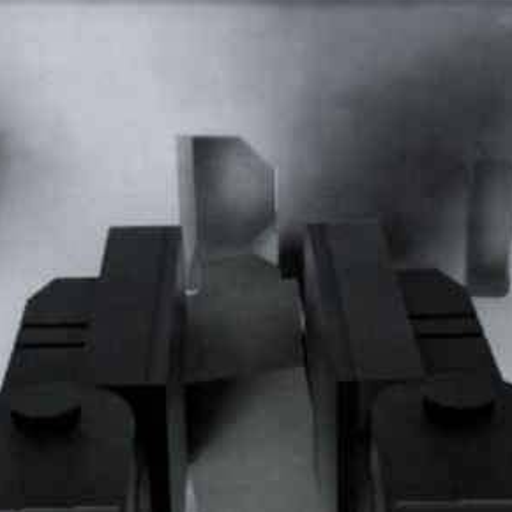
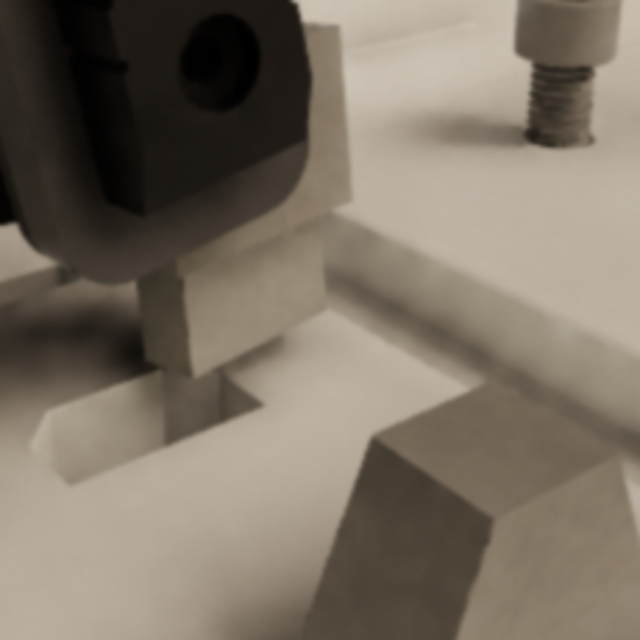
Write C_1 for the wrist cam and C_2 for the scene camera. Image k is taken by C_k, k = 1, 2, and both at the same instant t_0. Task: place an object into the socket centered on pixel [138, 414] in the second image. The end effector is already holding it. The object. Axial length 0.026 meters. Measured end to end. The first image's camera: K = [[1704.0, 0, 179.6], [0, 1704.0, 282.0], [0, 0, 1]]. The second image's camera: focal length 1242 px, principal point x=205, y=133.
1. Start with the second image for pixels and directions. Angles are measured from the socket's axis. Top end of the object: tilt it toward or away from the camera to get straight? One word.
toward
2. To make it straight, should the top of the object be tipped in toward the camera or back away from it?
It should be tipped 5 degrees in toward the camera.
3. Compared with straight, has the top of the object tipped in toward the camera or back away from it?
It has tipped 5 degrees back away from the camera.
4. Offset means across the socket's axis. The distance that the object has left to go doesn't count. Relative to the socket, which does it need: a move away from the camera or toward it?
toward
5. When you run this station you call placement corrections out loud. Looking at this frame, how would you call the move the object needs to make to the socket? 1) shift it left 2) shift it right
1
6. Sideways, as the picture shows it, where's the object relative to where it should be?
Too far right
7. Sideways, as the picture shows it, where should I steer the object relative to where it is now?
Further left
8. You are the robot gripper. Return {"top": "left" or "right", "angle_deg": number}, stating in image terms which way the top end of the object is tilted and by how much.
{"top": "left", "angle_deg": 5}
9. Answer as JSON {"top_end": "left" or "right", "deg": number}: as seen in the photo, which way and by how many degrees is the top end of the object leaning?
{"top_end": "left", "deg": 5}
